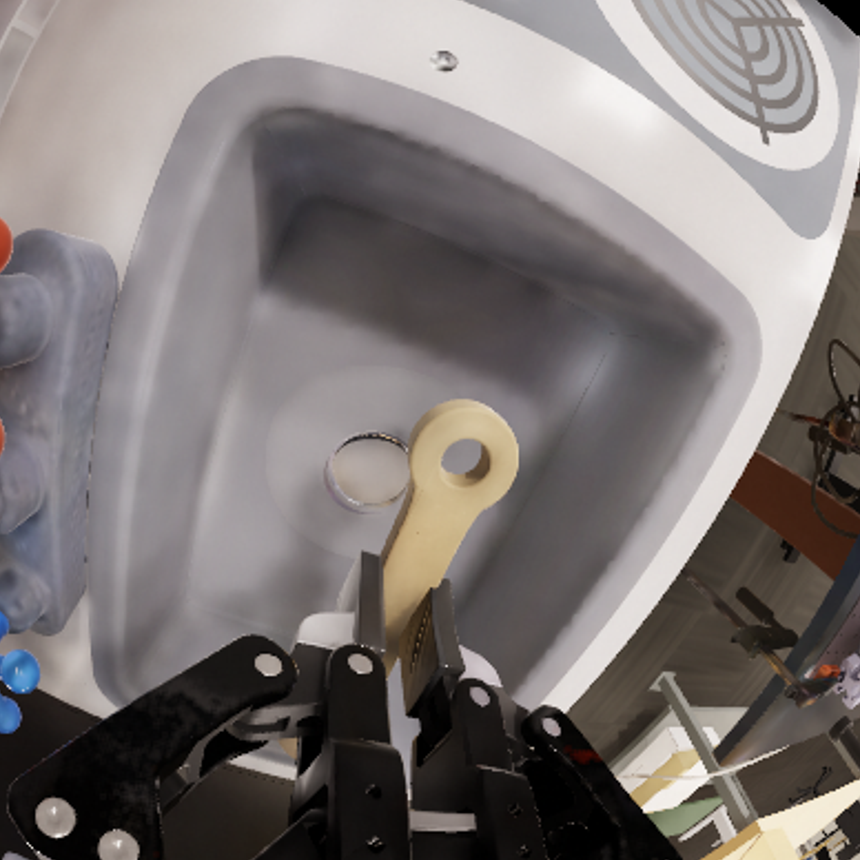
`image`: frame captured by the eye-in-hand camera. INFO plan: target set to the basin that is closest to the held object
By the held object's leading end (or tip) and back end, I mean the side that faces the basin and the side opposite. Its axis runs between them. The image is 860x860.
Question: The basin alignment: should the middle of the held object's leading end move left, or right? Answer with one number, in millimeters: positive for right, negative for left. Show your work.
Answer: Leading end at (373, 630), basin at (370, 561)
Gap along the axis ≈ 3.8 mm
Pushed straight in, it lands at (373, 623)
Its miss has a component of 3.1 px right
Scale that way ≈ 3.14 px/mm
Offset = 3.1 / 3.14 = 1.0 mm
So: -1.0

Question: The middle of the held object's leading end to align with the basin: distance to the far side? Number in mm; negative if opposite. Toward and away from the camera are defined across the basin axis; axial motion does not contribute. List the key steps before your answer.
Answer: Leading end at (373, 630), basin at (370, 561)
Gap along the axis ≈ 3.8 mm
Pushed straight in, it lands at (373, 623)
Its miss has a component of 61.5 px to the far side
Scale that way ≈ 2.48 px/mm
Offset = 61.5 / 2.48 = 24.8 mm
So: -24.8

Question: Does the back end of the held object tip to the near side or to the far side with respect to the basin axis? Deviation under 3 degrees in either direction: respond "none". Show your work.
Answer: If it were straight, the held object would be seen about 42° from end-on
It's seen about 42° from end-on
Its back end leans 42 - 42 = 0°
So: none
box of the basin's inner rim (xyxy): [119, 88, 744, 781]
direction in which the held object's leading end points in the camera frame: [-0.05, -0.45, 0.89]
